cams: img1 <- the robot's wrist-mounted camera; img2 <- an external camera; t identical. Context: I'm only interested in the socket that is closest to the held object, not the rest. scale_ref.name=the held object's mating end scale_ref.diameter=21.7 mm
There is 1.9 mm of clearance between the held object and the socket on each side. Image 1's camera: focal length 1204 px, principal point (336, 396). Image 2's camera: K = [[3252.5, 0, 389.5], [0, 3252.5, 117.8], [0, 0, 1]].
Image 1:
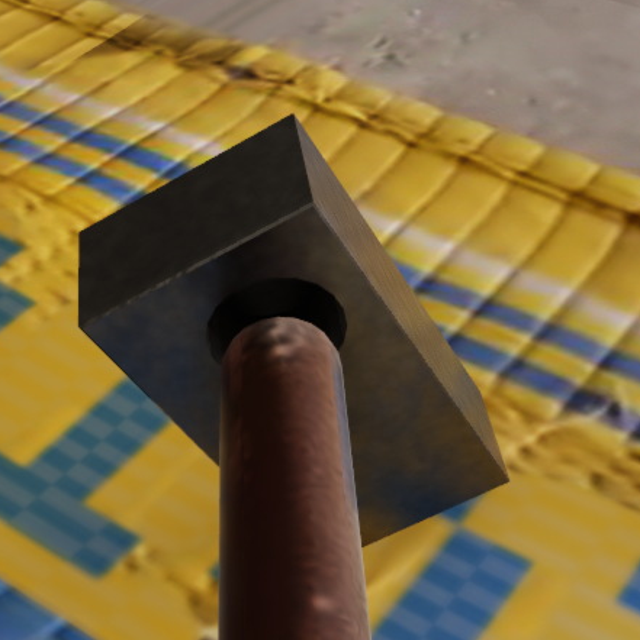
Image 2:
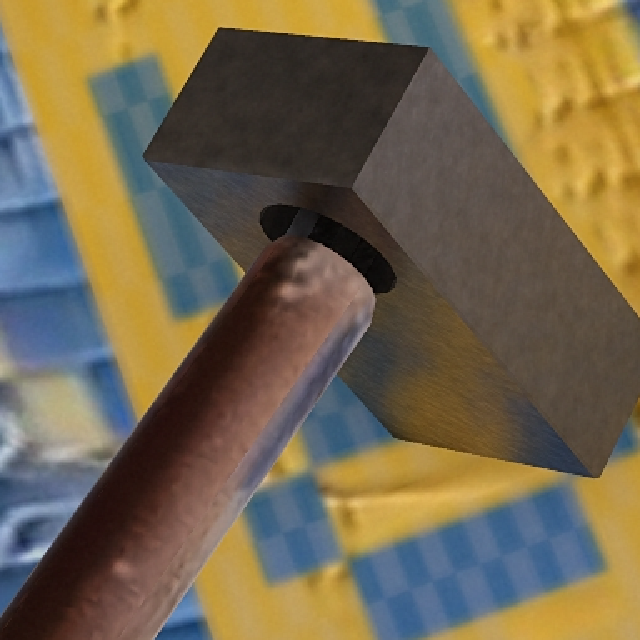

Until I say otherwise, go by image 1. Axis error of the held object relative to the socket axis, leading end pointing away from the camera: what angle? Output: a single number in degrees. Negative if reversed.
4
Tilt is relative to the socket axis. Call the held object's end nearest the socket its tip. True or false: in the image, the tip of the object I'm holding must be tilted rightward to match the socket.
False
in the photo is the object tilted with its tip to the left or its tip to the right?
right
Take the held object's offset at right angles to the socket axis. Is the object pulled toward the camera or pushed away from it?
pushed
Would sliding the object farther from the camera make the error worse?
Yes
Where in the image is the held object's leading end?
(280, 360)
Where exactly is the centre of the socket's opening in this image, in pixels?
(276, 332)
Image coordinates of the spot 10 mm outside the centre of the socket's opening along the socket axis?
(283, 370)
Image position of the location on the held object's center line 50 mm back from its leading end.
(291, 568)
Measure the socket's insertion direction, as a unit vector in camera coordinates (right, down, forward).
[-0.15, -0.70, 0.70]
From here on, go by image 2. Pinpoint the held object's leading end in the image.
(325, 274)
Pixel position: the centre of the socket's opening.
(327, 249)
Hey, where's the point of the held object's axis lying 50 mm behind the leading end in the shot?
(160, 508)
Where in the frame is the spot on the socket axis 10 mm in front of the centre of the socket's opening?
(300, 298)
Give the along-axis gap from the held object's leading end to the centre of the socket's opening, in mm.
2 mm
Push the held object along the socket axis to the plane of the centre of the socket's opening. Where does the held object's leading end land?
(331, 263)
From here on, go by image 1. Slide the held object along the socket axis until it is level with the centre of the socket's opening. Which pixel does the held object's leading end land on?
(279, 351)
